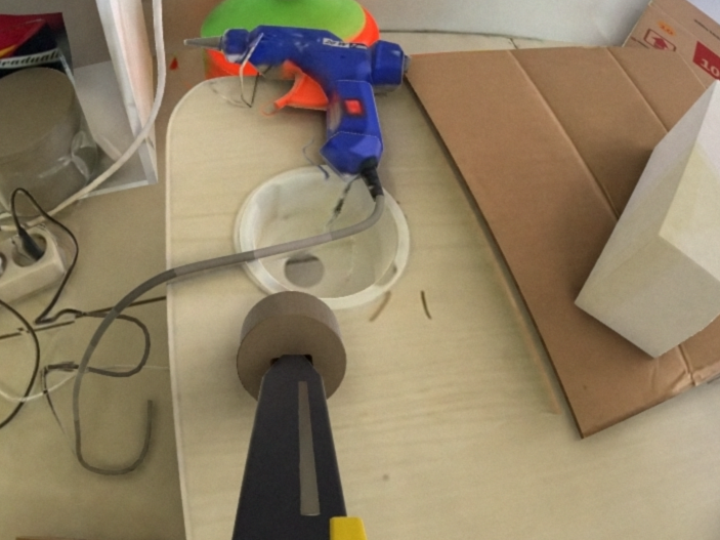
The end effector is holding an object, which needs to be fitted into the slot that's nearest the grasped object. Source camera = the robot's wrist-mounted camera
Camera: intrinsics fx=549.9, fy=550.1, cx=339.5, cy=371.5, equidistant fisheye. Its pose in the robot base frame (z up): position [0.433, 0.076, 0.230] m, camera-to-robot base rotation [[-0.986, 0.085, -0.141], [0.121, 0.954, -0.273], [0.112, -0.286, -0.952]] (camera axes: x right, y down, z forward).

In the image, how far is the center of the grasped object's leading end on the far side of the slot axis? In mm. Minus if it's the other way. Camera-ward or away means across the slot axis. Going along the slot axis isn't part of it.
-4
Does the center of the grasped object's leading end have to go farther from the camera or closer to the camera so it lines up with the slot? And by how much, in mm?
farther, 4 mm
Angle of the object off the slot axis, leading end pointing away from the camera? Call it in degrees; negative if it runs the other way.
5.4
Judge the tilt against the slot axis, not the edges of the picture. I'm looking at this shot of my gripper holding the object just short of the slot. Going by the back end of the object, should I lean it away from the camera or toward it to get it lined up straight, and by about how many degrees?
Away from the camera, 5.4°
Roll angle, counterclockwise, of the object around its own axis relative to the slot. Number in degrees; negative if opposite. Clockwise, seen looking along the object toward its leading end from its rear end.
-7.0
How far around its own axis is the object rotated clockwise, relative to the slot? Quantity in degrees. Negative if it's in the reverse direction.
7.0
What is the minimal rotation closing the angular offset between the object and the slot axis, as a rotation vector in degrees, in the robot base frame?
[-5, -1, 1]
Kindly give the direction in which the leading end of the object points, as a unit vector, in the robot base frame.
[-0.09, -0.62, -0.78]
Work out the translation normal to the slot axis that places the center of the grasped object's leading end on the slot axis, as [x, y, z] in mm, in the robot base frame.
[0.5, 2.6, -2.5]
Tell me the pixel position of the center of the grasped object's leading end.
(292, 357)
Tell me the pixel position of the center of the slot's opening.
(291, 365)
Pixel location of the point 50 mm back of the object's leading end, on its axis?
(292, 422)
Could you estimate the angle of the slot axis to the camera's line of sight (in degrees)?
26.7 deg
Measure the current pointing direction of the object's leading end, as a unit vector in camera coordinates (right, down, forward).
[-0.08, -0.37, 0.92]
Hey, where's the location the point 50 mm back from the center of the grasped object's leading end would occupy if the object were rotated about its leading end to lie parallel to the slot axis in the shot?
(296, 437)
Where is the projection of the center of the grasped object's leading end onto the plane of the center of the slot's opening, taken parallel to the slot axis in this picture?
(292, 356)
